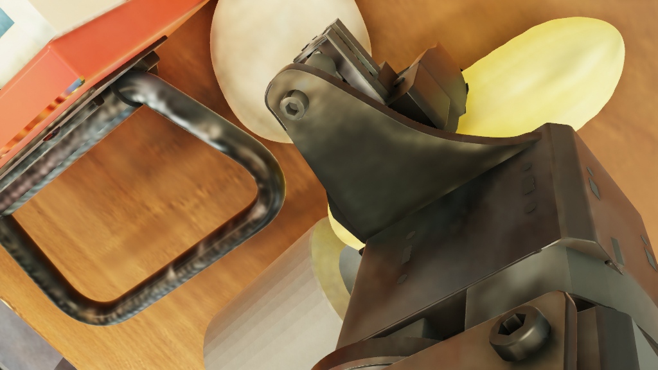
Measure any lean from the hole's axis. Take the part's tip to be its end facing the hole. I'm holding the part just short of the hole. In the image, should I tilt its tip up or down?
Down

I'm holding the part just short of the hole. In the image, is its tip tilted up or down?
Up

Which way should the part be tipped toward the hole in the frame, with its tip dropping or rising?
dropping

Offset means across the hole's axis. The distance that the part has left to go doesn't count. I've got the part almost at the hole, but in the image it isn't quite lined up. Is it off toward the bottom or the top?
top

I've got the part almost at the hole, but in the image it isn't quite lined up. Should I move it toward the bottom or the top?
bottom

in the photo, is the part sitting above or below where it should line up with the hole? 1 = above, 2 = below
1
